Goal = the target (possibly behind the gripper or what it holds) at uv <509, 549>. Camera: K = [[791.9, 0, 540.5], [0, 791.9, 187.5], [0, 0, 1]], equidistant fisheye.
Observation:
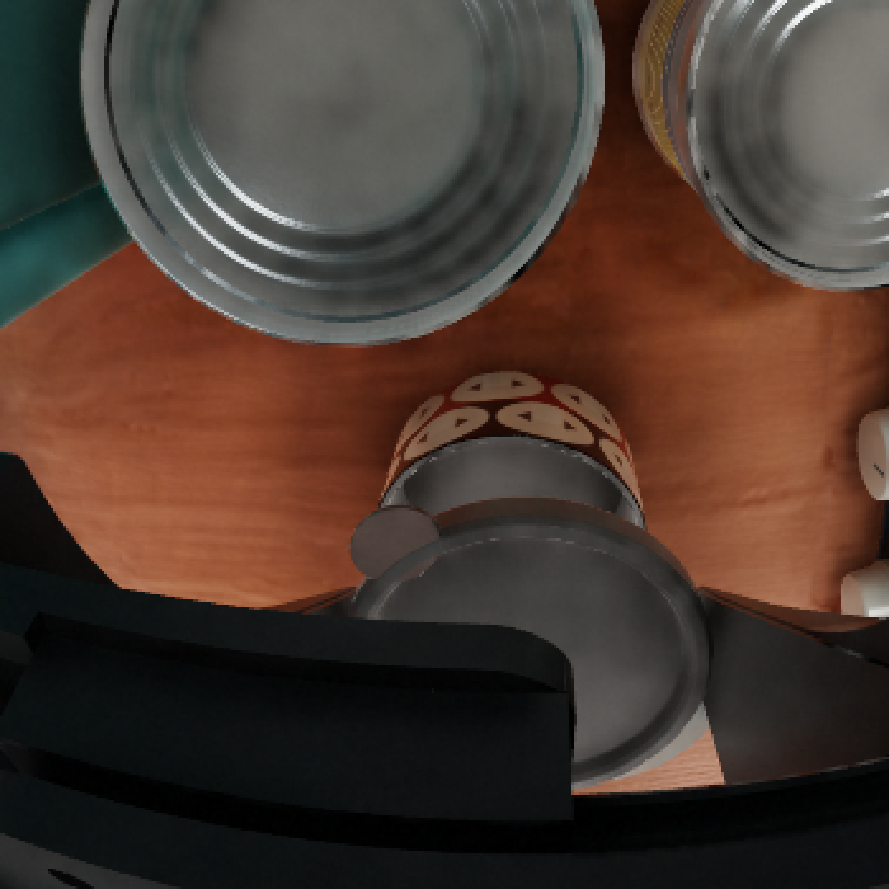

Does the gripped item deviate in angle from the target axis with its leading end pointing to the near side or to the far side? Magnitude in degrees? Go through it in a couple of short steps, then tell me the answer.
Leading end at [527, 647]
10 mm back along its center line: [526, 679]
If it were straight, that would be at [527, 685]
The difference has a component of 5.7 px to the near side
At about 3.51 px/mm, that's 5.7 / 3.51 = 1.6 mm
Its tail end leans asin(1.6 / 10) = 9° that way, so its leading end points to the far side
=> 9° to the far side

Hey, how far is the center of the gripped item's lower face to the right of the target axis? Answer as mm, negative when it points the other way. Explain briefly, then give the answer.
Leading end at [527, 647], target at [509, 549]
Gap along the axis ≈ 36.5 mm
Pushed straight on, it lands at [528, 533]
Its miss has a component of 18.6 px right
Scale that way ≈ 4.42 px/mm
Offset = 18.6 / 4.42 = 4.2 mm
=> 4.2

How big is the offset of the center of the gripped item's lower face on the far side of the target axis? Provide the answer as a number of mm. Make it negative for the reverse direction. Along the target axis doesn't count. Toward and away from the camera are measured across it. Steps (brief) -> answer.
Leading end at [527, 647], target at [509, 549]
Gap along the axis ≈ 36.5 mm
Pushed straight on, it lands at [528, 533]
Its miss has a component of 16.8 px to the near side
Scale that way ≈ 3.35 px/mm
Offset = 16.8 / 3.35 = 5.0 mm
=> -5.0

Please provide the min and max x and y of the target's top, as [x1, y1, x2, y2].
[373, 433, 648, 643]

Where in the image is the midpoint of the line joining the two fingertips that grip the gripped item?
[522, 608]

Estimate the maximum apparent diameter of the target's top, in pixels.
275

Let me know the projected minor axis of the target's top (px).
207

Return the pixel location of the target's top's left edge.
[372, 541]

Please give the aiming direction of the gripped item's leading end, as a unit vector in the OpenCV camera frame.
[0.00, -0.06, 1.00]

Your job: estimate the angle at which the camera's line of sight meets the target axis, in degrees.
39

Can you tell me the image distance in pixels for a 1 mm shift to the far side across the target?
3.3
